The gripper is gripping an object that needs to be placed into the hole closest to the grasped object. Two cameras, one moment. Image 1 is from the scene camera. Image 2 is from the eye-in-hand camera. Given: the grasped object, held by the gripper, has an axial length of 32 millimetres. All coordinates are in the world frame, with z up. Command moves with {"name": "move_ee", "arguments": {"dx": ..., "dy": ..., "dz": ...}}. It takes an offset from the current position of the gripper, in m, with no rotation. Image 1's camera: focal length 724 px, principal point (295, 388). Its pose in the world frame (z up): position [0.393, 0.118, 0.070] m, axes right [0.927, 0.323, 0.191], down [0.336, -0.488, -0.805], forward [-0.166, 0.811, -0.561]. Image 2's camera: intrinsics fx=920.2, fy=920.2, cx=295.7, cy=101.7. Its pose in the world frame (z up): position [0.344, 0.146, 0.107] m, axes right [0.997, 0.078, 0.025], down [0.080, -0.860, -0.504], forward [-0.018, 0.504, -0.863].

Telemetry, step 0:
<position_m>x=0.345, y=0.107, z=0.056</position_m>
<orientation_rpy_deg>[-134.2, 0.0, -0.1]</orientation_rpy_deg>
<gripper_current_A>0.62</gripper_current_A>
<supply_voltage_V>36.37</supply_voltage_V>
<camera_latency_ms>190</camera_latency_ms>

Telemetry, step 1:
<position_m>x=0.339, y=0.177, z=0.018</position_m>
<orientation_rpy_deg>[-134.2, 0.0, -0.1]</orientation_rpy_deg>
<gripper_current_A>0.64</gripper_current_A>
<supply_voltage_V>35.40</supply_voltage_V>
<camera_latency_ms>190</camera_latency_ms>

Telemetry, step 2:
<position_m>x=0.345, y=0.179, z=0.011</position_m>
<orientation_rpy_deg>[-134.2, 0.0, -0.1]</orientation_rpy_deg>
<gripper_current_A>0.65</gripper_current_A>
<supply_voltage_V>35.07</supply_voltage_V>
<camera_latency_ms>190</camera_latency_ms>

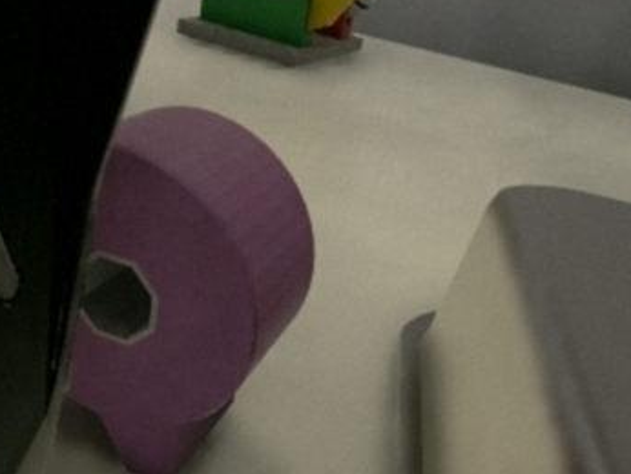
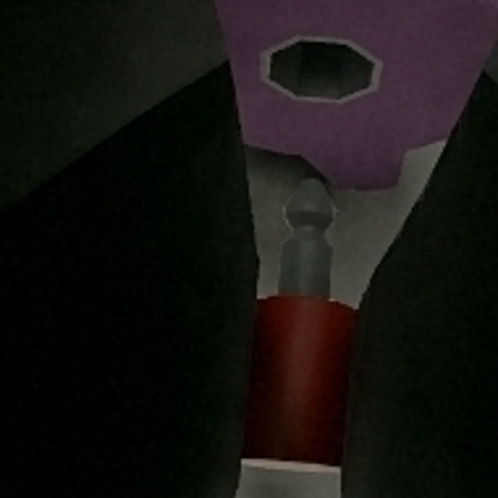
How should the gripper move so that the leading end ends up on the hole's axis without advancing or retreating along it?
{"name": "move_ee", "arguments": {"dx": 0.000, "dy": 0.000, "dz": 0.004}}

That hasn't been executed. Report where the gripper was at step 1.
x=0.339, y=0.177, z=0.018

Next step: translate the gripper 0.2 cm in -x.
{"name": "move_ee", "arguments": {"dx": -0.002, "dy": 0.000, "dz": 0.000}}
